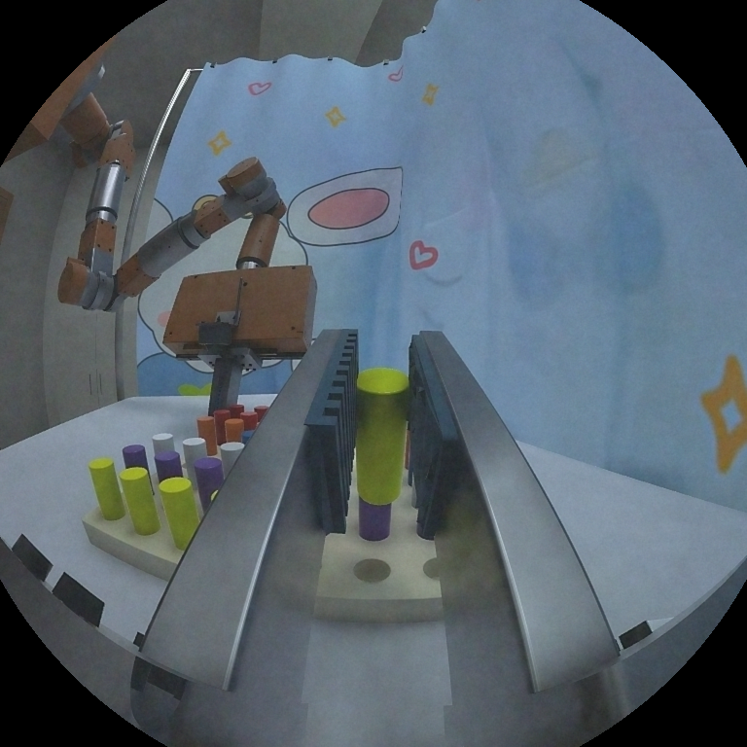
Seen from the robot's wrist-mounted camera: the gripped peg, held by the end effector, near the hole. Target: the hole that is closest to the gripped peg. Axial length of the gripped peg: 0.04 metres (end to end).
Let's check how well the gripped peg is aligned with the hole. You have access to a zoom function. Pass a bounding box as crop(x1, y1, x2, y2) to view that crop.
crop(180, 290, 510, 620)
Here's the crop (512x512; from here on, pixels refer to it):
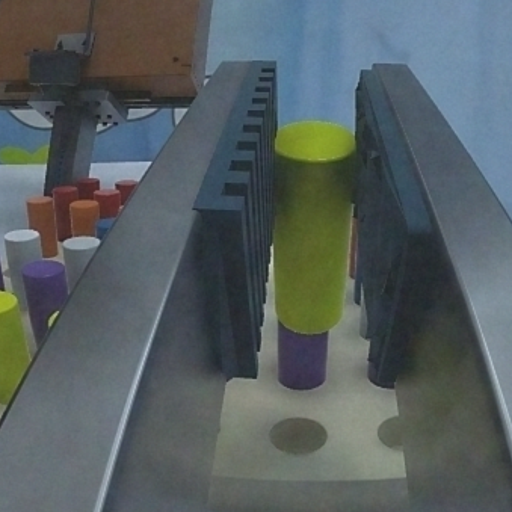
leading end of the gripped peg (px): (309, 309)
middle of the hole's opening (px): (298, 434)
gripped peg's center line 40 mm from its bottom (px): (313, 140)
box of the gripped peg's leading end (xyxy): [275, 285, 343, 335]
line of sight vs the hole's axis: 46.9 degrees
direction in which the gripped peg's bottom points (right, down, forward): [-0.01, 0.90, 0.44]
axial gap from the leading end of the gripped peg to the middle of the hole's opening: 36.6 mm
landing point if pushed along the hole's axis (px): (305, 434)

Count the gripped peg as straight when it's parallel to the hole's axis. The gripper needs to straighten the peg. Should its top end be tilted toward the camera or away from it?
away

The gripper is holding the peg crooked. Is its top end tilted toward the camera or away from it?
toward

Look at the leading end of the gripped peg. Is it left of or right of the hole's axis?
right

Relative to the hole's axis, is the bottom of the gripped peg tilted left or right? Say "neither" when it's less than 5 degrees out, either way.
neither
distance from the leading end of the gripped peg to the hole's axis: 1.8 mm
